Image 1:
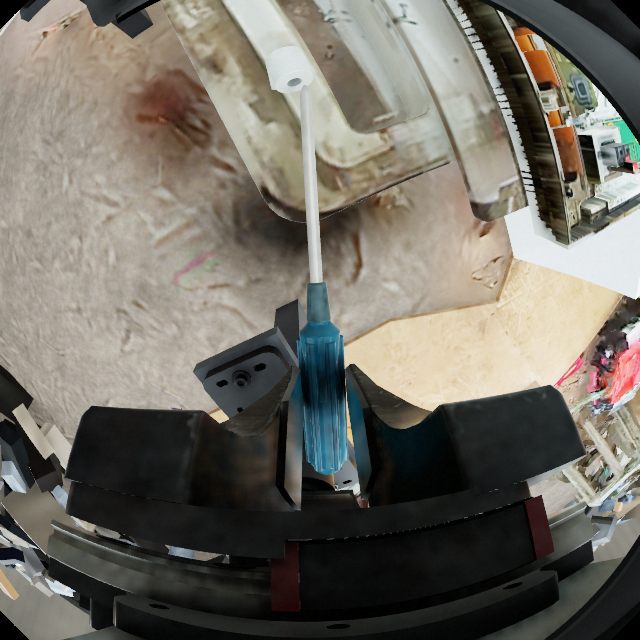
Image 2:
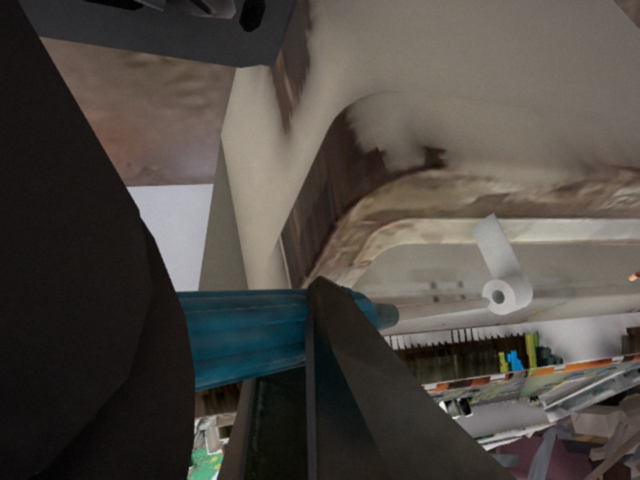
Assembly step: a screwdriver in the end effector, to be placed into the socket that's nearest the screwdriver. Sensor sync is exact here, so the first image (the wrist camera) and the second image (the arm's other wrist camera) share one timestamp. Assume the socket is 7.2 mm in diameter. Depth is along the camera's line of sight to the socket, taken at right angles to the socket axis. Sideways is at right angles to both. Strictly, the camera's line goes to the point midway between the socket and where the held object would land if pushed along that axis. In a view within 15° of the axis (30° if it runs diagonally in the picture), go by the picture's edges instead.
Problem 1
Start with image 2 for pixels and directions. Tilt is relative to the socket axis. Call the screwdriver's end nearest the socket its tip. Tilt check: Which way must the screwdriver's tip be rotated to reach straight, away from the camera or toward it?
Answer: The tip must be rotated 15° toward the camera.
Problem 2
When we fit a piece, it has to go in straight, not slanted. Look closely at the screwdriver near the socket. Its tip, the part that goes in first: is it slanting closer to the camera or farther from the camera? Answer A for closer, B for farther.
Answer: B
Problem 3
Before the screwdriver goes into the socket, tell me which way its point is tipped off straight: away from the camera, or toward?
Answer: Away
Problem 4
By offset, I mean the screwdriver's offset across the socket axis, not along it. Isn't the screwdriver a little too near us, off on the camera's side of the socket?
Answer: No
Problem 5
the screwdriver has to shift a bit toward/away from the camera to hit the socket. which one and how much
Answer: toward, 4.0 mm
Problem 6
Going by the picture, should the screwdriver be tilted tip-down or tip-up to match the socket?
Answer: tip-up
